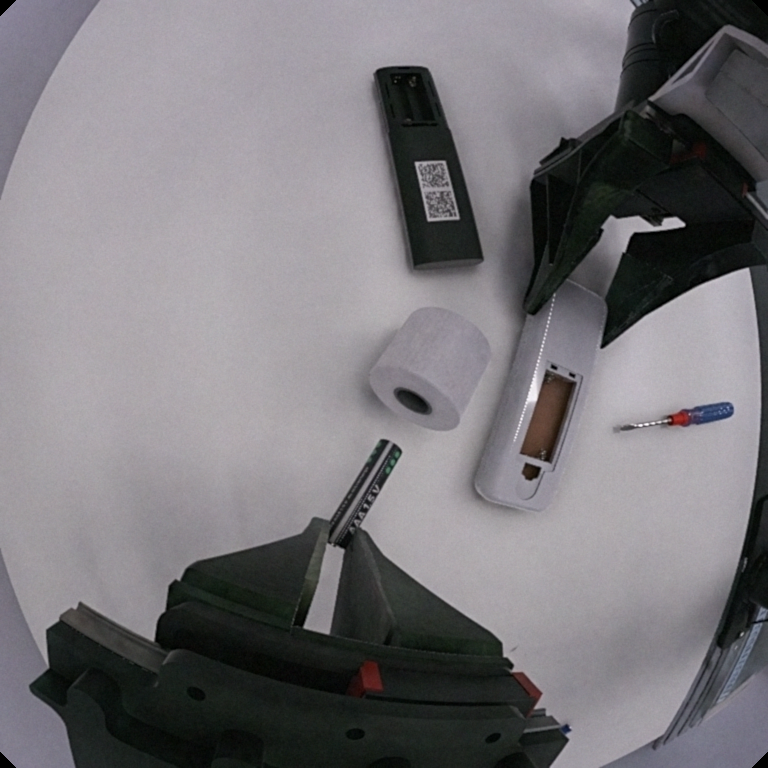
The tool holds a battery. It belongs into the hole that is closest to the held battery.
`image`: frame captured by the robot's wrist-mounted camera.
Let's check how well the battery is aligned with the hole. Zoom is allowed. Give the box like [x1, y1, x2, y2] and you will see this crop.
[290, 350, 500, 560]
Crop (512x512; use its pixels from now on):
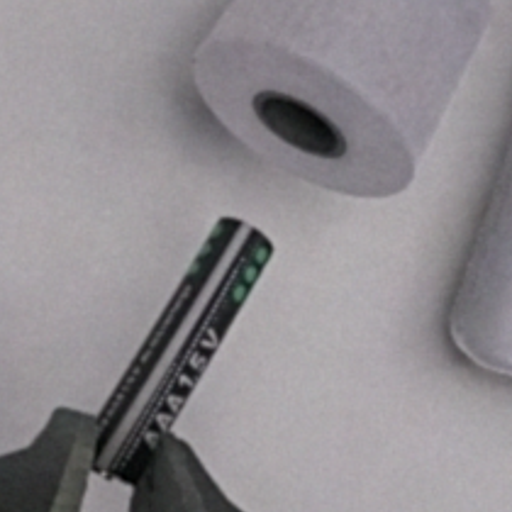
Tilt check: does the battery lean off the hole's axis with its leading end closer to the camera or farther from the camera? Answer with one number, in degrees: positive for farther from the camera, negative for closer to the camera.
3
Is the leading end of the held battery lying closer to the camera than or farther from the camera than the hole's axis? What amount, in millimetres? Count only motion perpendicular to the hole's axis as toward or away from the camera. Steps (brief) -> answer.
Leading end at (247, 232), hole at (298, 125)
Gap along the axis ≈ 18.1 mm
Pushed straight in, it lands at (301, 143)
Its miss has a component of 13.5 px farther from the camera
Scale that way ≈ 2.52 px/mm
Offset = 13.5 / 2.52 = 5.4 mm
So: 5.4 mm farther
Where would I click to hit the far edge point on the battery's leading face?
(241, 241)
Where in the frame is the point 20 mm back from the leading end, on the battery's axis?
(183, 339)
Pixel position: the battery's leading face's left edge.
(219, 216)
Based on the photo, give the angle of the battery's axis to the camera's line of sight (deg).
70
